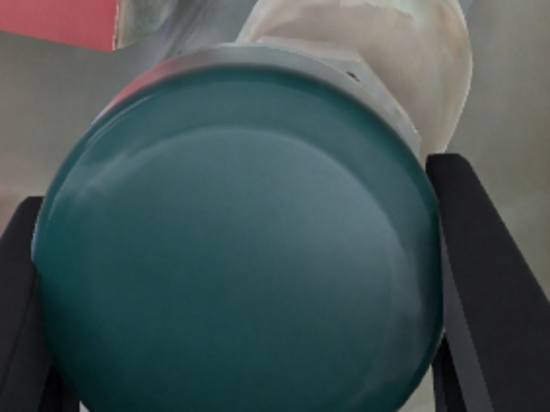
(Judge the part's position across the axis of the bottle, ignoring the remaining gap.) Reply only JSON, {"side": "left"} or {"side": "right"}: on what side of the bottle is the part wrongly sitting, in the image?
{"side": "left"}
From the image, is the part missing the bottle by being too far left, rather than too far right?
Yes
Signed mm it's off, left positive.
5 mm
